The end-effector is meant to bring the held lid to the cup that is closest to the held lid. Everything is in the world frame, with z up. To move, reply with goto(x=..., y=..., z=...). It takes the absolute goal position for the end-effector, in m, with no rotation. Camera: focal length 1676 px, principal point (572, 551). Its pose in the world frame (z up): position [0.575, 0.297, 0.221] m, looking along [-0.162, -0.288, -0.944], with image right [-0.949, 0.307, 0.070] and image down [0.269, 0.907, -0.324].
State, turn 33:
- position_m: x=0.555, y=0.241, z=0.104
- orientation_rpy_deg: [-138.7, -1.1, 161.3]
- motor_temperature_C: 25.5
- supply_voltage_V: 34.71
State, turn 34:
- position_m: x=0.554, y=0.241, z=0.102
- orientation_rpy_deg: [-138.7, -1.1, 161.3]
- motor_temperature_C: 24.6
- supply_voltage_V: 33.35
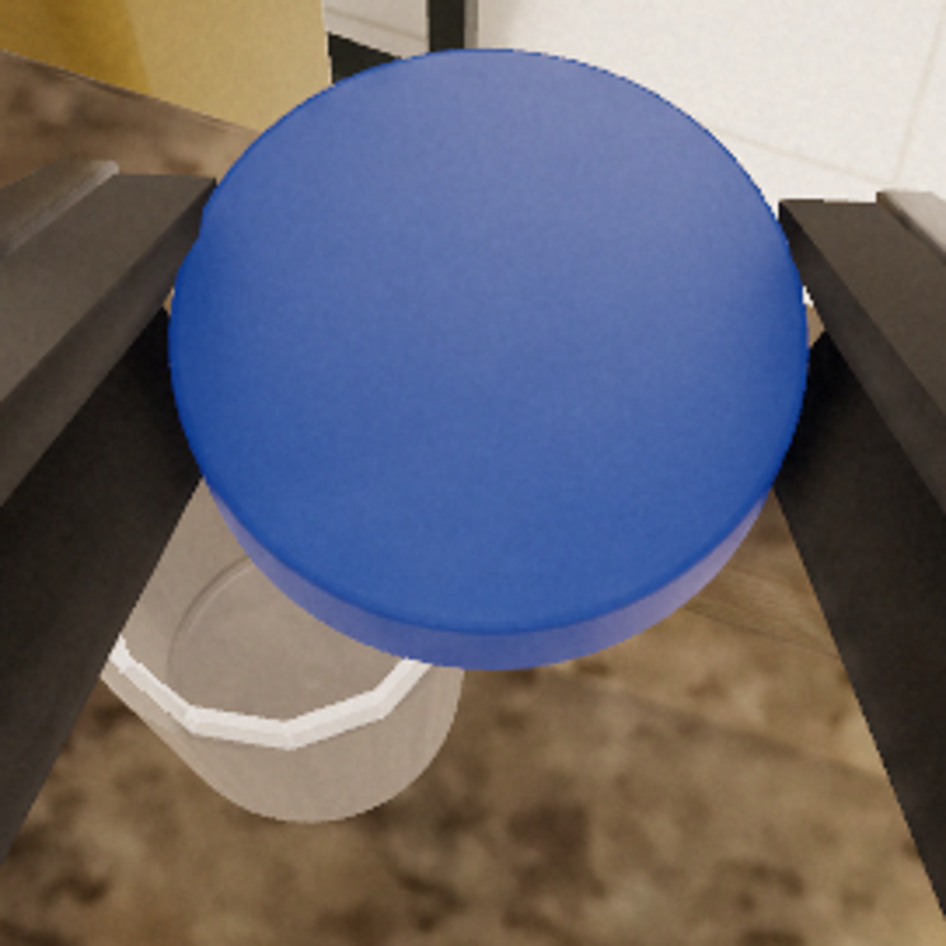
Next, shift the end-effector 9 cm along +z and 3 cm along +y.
goto(x=0.554, y=0.271, z=0.192)
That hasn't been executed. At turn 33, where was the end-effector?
x=0.555, y=0.241, z=0.104
